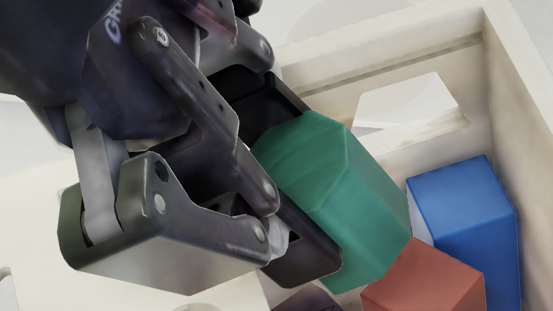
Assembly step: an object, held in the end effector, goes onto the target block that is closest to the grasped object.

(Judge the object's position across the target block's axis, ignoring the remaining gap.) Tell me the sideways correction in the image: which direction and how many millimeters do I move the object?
Right, 19 mm
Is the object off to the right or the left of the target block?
It's off to the left.
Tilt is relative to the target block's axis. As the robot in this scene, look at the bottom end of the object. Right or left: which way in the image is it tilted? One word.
right
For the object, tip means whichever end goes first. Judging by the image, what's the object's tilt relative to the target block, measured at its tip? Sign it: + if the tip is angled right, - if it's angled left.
23°
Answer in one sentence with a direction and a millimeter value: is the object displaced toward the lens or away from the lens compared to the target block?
It is displaced 9 mm toward the lens.
